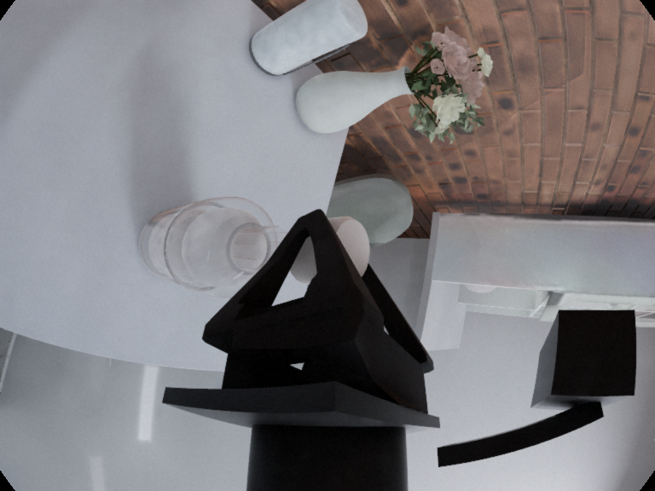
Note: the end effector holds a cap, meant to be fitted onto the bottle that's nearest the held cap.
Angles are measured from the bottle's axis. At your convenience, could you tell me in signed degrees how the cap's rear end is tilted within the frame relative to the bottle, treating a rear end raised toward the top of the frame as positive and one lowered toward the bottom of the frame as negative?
+3°

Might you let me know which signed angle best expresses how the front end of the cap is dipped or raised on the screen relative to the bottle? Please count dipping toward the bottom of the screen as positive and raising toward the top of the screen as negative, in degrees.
+3°

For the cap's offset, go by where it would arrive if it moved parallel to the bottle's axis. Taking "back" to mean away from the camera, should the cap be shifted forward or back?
forward
